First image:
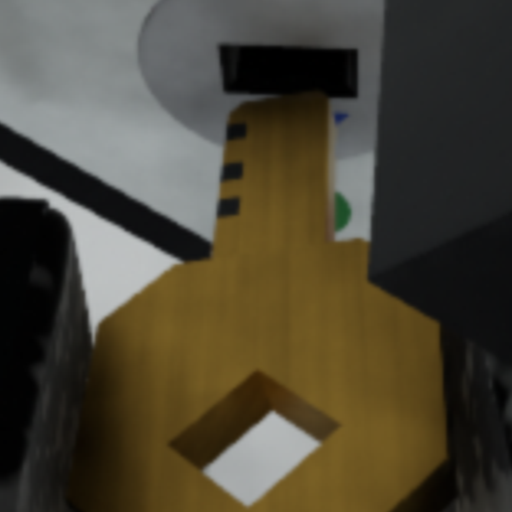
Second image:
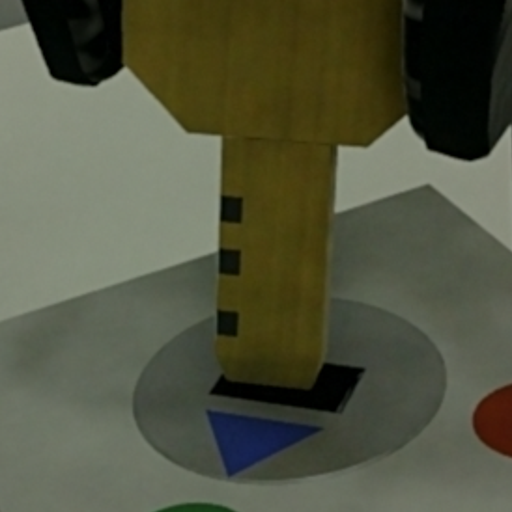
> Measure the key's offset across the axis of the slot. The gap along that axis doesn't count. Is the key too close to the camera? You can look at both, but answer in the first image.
No.
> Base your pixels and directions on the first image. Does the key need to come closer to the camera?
Yes.
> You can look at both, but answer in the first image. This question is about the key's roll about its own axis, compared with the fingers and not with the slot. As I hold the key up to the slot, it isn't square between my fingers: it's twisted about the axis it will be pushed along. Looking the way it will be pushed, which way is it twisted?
Counterclockwise
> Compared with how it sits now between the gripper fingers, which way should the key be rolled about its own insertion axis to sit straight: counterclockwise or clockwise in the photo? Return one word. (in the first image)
clockwise
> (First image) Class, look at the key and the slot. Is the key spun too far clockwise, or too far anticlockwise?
anticlockwise
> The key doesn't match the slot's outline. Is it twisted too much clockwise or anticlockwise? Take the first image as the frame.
anticlockwise
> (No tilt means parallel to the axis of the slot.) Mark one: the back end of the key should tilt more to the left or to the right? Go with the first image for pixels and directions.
left
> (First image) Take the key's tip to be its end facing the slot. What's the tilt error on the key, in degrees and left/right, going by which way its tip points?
2° left
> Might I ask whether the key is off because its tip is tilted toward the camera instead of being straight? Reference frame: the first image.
No
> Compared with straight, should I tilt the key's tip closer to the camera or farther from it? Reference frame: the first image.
Closer to the camera.
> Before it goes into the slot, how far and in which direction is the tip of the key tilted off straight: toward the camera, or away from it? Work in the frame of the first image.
15° away from the camera
